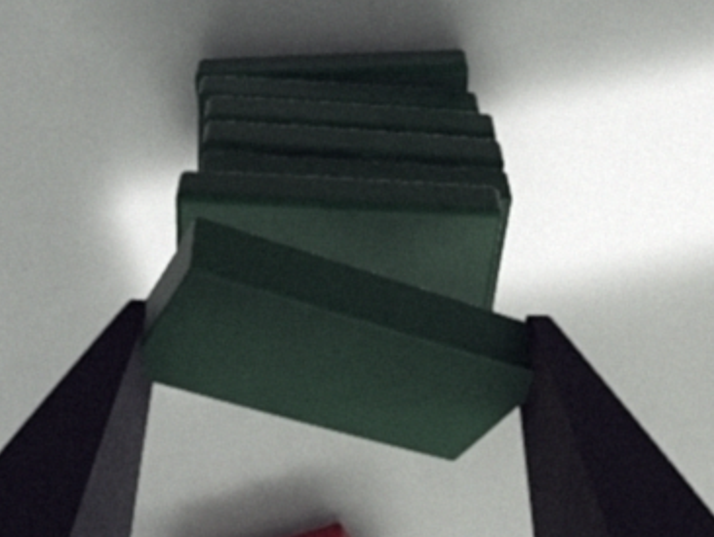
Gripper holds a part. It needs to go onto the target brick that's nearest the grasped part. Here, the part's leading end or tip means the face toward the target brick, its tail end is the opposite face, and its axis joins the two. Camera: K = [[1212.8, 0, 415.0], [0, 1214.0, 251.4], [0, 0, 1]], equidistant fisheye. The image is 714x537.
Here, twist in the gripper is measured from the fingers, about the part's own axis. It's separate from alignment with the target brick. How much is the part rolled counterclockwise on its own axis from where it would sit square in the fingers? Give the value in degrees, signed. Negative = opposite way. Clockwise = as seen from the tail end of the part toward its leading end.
-24

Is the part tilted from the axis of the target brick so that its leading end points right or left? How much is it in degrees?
Right, 1°

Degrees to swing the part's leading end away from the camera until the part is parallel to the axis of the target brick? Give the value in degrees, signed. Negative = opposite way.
+16

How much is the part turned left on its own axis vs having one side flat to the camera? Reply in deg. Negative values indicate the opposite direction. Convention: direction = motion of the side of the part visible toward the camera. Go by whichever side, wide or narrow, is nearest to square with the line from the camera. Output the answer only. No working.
-26

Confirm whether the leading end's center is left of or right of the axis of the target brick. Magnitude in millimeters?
Right, 0.4 mm

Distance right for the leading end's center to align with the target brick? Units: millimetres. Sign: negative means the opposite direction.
-0.4

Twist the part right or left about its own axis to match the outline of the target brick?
Left

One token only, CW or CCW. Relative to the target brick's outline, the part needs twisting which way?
CCW

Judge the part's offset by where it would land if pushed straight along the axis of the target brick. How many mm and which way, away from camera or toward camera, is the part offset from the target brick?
9.2 mm toward the camera.
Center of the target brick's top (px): [334, 272]
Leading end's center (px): [338, 325]
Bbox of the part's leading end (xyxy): [128, 213, 548, 415]
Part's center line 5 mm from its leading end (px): [337, 363]
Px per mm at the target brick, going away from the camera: 6.2
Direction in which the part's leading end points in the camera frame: [-0.03, -0.78, 0.63]
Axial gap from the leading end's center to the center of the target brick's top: 23.0 mm
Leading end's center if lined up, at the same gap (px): [334, 387]
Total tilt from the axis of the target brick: 16°
